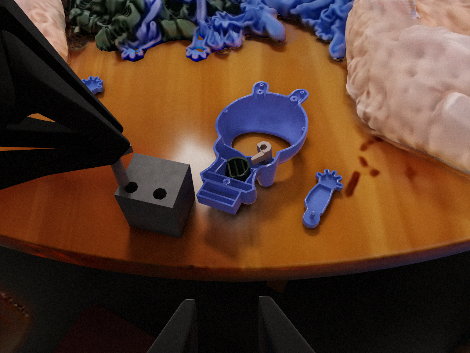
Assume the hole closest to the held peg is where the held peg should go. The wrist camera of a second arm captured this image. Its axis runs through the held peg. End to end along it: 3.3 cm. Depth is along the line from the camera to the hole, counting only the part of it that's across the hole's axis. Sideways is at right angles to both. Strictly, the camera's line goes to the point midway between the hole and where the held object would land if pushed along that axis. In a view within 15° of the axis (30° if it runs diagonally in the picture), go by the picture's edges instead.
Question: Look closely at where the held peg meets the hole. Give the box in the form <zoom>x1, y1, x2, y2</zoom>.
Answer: <zoom>70, 120, 170, 220</zoom>
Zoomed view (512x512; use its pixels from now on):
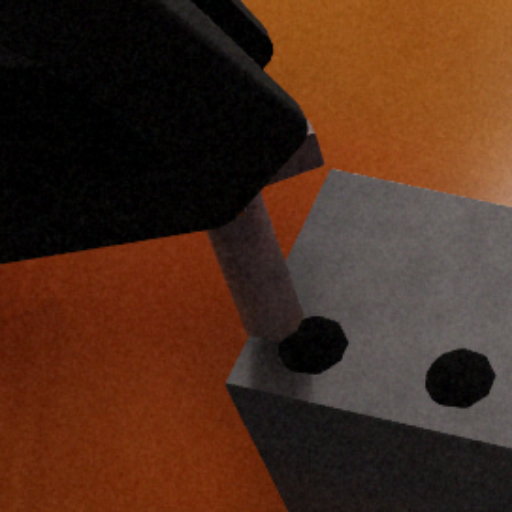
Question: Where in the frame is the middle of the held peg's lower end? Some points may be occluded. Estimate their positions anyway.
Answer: (273, 318)
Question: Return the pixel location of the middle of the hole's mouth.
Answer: (313, 345)
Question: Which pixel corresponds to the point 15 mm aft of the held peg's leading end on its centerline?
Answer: (242, 235)
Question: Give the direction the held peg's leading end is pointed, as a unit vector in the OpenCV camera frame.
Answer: [-0.02, 0.57, 0.82]
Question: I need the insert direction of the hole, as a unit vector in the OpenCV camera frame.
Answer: [0.00, 0.55, 0.84]
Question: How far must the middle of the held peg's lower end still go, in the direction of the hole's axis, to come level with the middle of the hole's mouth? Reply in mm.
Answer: 3.4 mm
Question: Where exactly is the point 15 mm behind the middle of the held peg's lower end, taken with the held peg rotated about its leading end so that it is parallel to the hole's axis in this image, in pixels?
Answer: (238, 239)
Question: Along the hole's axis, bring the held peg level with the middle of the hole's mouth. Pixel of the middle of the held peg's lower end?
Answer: (280, 335)
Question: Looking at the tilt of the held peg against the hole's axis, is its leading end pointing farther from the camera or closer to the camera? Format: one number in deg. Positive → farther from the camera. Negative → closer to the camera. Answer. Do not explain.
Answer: -1
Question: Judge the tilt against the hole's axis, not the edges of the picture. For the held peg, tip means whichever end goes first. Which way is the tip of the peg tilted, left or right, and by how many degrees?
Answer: Left, 2 degrees
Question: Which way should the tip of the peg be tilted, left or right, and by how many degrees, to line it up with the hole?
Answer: Right, 2 degrees
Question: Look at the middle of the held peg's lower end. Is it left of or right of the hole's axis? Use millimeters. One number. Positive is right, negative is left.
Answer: -2.7
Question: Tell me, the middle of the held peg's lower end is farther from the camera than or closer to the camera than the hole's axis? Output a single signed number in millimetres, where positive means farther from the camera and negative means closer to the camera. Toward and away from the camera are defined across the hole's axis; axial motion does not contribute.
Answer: 2.9
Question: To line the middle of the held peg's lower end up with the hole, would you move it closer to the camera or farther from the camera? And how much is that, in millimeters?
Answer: Closer, 2.9 mm
